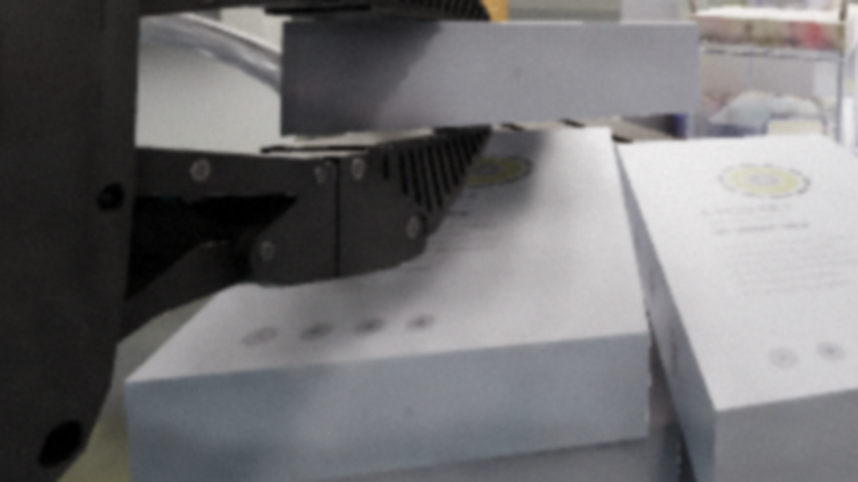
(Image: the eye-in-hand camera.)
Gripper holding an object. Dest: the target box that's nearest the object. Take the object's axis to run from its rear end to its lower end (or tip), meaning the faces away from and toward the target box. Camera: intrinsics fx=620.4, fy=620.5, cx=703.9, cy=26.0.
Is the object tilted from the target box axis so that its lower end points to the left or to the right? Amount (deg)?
0 degrees
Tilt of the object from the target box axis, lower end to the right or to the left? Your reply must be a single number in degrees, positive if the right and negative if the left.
0
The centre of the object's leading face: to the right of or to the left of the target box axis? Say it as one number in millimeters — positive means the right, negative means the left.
6.7
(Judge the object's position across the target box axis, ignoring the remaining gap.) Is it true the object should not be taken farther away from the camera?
Yes
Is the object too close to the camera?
No.
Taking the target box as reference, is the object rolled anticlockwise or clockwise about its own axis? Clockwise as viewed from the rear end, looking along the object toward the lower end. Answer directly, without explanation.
Anticlockwise
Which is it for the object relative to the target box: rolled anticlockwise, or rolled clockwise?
Anticlockwise
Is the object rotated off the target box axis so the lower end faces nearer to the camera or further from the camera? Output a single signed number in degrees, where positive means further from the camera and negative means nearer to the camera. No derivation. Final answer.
-11
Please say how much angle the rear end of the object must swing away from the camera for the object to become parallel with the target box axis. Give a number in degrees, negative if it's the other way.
-11
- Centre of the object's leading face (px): (490, 108)
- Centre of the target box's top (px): (473, 198)
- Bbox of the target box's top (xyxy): [119, 126, 652, 384]
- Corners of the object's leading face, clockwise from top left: (279, 137), (363, 107), (576, 97), (701, 112)
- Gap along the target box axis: 27.8 mm
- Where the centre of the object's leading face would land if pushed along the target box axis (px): (491, 172)
